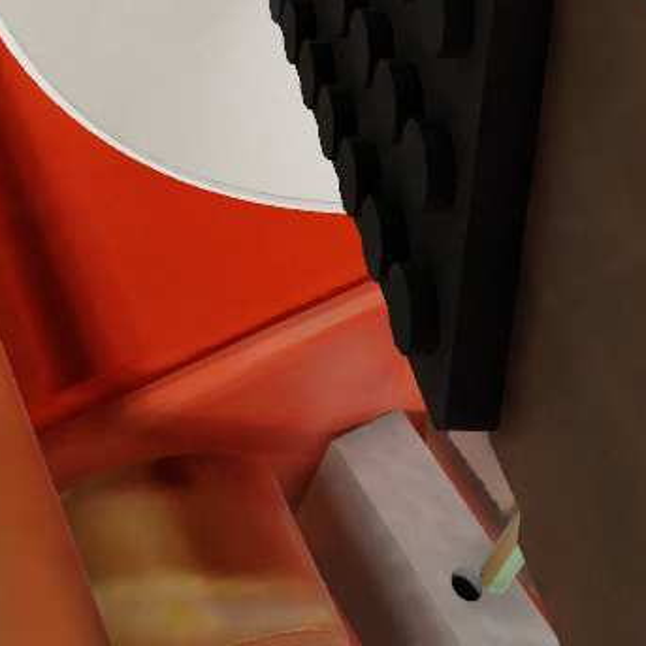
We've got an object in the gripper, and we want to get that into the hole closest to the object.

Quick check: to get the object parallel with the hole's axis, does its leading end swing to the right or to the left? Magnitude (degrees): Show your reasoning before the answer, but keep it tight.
Leading end at [493, 579]
20 mm back along its center line: [513, 547]
If it were straight, that would be at [517, 545]
The difference has a component of 4.3 px to the left
At about 4.1 px/mm, that's 4.3 / 4.1 = 1.0 mm
Its tail end leans asin(1.0 / 20) = 3° that way, so its leading end points to the right
So: 3° left
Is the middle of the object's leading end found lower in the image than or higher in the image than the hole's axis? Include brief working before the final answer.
Leading end at [493, 579], hole at [466, 584]
Gap along the axis ≈ 7.2 mm
Pushed straight in, it lands at [484, 590]
Its miss has a component of 5.6 px toward the bottom of the picture
Scale that way ≈ 4.49 px/mm
Offset = 5.6 / 4.49 = 1.2 mm
So: Lower
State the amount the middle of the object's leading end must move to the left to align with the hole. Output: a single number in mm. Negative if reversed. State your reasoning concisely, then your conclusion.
Leading end at [493, 579], hole at [466, 584]
Gap along the axis ≈ 7.2 mm
Pushed straight in, it lands at [484, 590]
Its miss has a component of 16.7 px to the right
Scale that way ≈ 3.91 px/mm
Offset = 16.7 / 3.91 = 4.3 mm
So: +4.3
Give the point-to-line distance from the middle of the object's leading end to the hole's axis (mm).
4.4
